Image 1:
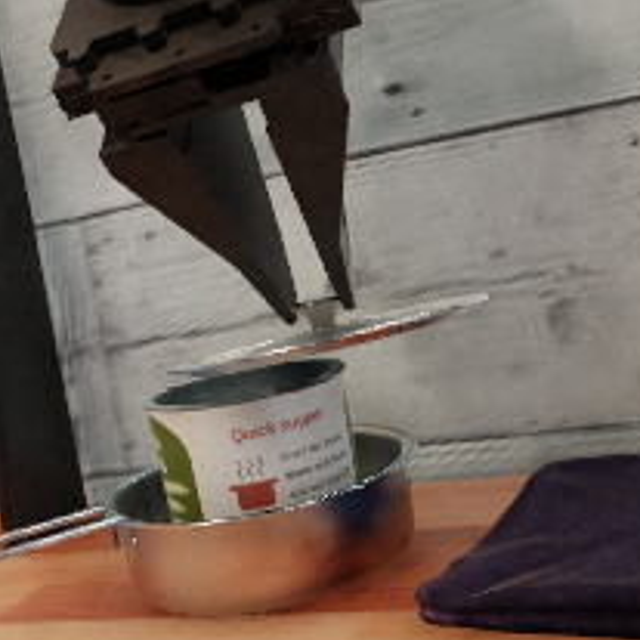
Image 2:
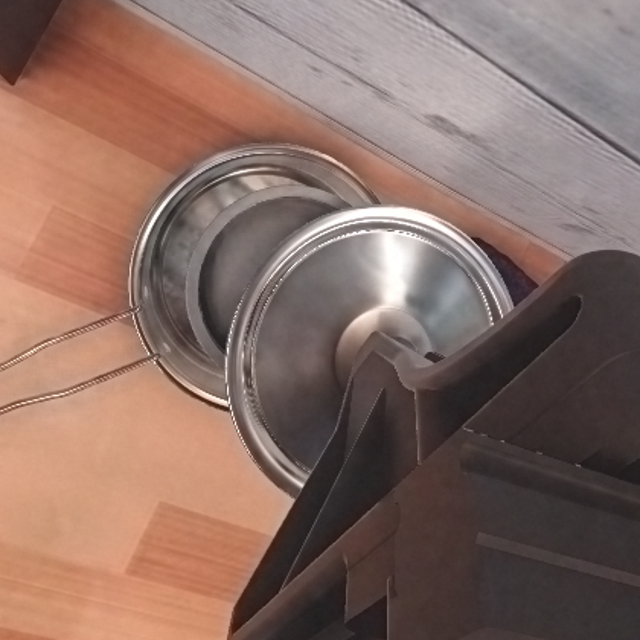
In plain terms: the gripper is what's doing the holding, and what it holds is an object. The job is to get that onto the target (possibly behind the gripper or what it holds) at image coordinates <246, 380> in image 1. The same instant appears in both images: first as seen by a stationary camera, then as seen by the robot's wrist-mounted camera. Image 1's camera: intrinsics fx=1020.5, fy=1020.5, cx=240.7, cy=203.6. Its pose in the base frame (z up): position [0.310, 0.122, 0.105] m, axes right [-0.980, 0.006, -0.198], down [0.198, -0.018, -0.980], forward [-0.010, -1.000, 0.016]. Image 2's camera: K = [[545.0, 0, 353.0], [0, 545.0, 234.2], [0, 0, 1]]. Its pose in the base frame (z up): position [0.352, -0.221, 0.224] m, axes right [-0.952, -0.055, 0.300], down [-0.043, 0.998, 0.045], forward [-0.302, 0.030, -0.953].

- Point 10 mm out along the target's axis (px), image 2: (303, 296)
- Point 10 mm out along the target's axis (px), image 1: (240, 349)
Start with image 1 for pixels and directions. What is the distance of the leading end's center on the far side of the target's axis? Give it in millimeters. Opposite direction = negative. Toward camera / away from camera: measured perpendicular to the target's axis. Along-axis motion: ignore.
-18.5
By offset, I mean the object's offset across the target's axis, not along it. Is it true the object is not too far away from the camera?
Yes
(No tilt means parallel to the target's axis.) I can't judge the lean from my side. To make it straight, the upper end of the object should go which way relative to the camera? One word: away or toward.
toward
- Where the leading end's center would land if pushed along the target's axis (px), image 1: (334, 373)
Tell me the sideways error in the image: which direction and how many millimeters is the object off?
Right, 26.4 mm
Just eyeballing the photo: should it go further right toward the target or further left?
It should go further left.
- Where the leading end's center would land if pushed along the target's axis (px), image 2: (371, 350)
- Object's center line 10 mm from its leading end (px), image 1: (320, 311)
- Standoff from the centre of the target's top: 8.6 mm
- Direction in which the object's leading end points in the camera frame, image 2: [-0.26, 0.04, 0.96]
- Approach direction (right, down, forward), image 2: [-0.30, -0.05, 0.95]
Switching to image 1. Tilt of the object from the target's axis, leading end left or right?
Right
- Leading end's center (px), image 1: (328, 344)
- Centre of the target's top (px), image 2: (297, 291)
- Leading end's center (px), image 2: (380, 357)
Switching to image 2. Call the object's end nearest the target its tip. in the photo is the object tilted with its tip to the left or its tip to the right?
right
